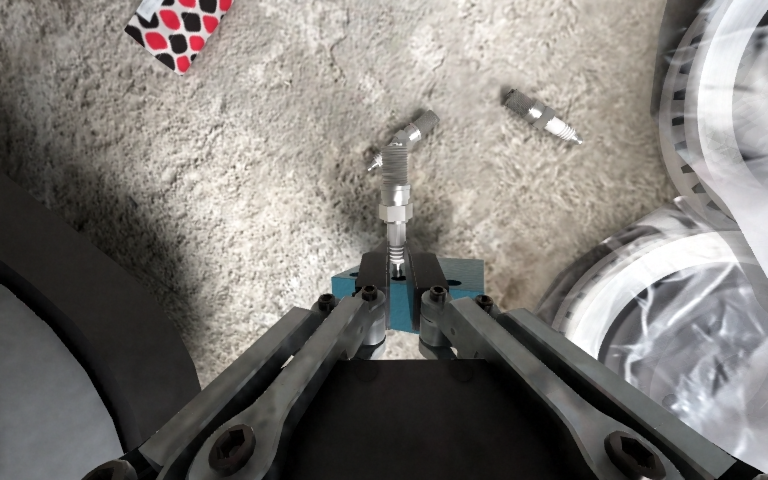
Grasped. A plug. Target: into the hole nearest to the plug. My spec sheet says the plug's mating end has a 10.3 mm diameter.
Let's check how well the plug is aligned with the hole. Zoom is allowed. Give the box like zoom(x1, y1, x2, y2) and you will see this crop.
zoom(350, 210, 450, 310)
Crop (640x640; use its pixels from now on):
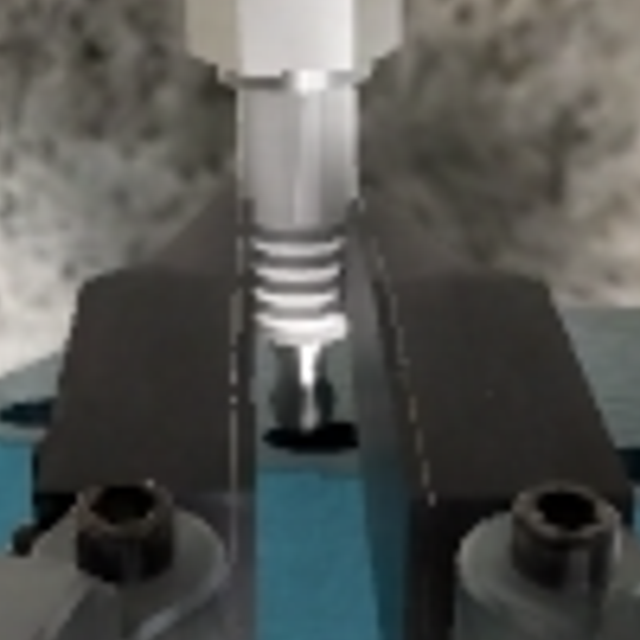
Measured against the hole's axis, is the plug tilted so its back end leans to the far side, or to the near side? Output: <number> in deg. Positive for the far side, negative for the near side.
-13
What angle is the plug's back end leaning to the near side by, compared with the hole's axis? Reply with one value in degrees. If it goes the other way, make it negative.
13
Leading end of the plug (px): (303,416)
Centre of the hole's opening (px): (320,436)
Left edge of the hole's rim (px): (262,437)
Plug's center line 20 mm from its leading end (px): (298,221)
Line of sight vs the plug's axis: 62°
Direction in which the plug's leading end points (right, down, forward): [0.04, 0.94, 0.33]
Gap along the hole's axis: 2 mm
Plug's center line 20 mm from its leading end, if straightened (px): (297,209)
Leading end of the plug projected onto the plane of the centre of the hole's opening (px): (304,436)
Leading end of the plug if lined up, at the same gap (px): (320,416)
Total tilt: 13°
